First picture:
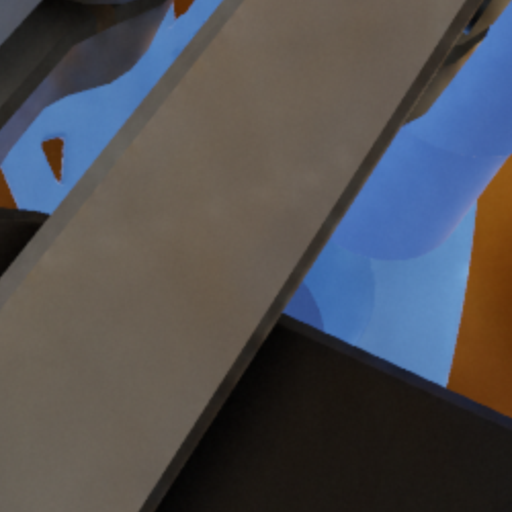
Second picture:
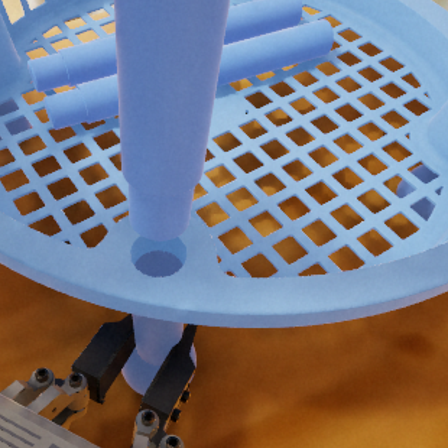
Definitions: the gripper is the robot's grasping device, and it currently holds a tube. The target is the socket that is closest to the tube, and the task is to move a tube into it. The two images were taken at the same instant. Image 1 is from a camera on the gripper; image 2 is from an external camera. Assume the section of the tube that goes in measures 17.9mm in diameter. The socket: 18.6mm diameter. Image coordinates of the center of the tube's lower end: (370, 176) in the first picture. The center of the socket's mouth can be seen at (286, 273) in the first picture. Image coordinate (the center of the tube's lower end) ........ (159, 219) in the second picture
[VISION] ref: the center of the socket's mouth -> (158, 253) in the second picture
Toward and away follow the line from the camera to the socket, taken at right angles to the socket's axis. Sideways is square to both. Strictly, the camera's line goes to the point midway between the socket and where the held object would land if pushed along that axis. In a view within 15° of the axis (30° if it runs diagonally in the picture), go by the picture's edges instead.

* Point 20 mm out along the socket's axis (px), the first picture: (371, 169)
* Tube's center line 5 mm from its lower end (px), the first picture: (390, 146)
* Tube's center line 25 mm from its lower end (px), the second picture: (163, 152)
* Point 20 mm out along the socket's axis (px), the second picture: (158, 214)
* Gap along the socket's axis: 19 mm
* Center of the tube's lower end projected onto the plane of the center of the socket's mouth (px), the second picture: (159, 254)
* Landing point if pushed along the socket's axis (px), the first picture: (291, 272)
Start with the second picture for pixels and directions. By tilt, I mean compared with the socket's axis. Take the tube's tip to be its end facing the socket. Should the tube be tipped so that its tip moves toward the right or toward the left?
Its tip should move toward the right.
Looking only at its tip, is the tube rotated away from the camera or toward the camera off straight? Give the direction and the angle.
Toward the camera, 3°
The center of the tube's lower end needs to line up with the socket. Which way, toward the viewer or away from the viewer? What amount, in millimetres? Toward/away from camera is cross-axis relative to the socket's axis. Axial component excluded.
1 mm away
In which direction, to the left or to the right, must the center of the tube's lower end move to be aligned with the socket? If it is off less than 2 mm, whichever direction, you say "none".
none
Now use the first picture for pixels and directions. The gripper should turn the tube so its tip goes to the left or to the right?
So the tip goes to the left.
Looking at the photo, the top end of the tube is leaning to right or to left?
left
